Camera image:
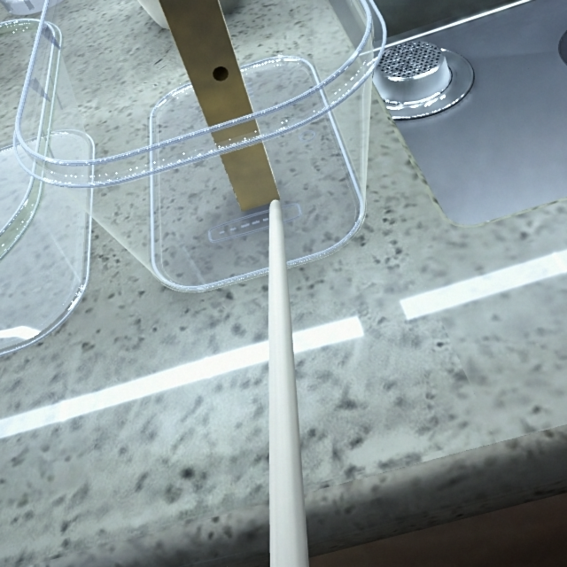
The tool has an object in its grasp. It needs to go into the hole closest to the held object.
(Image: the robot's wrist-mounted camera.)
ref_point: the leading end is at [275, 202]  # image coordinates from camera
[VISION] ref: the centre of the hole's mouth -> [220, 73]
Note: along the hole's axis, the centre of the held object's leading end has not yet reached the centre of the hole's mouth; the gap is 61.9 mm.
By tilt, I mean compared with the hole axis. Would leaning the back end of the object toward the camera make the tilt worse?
Yes

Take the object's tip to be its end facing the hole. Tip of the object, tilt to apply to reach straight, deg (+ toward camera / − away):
10°

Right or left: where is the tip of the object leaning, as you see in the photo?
right

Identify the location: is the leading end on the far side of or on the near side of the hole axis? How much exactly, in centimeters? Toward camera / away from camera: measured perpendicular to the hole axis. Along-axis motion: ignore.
far side, 1.06 cm

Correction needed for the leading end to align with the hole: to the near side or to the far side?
near side

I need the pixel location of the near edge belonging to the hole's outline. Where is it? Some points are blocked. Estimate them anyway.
[218, 66]

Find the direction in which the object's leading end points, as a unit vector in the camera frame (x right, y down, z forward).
[-0.03, -0.65, 0.76]

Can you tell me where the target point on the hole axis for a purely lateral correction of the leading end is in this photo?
[247, 181]

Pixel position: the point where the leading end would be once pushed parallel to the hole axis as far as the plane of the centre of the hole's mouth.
[244, 94]
